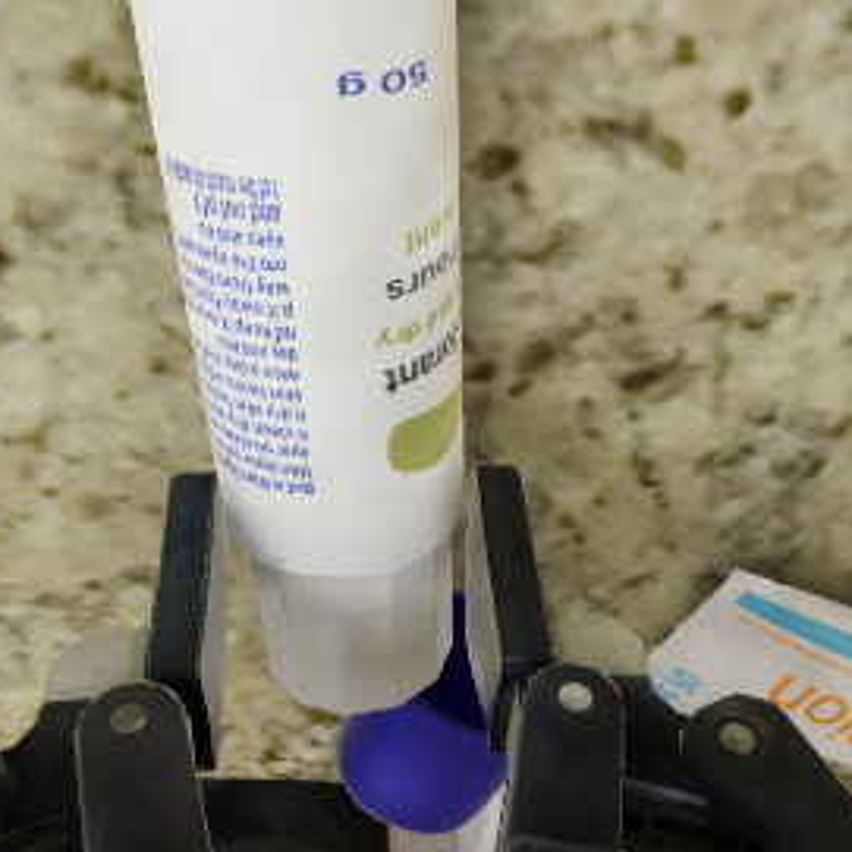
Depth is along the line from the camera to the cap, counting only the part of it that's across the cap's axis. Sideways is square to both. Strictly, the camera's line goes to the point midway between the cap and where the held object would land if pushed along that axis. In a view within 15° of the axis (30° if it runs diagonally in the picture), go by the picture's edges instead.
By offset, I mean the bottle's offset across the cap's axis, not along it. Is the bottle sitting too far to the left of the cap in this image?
Yes
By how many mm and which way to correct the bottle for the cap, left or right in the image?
20.5 mm right
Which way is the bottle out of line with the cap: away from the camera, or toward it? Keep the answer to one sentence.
It is out of line toward the camera.
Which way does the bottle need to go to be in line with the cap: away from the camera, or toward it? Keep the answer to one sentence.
It needs to go away from the camera.
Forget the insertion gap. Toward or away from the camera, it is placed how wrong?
Too much toward the camera
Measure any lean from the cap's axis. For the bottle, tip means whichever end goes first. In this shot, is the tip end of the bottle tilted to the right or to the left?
It's tilted to the right.
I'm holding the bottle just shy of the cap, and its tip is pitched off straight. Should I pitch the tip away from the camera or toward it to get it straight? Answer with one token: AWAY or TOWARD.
TOWARD
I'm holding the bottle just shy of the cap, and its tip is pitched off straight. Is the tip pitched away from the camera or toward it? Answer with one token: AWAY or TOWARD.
AWAY
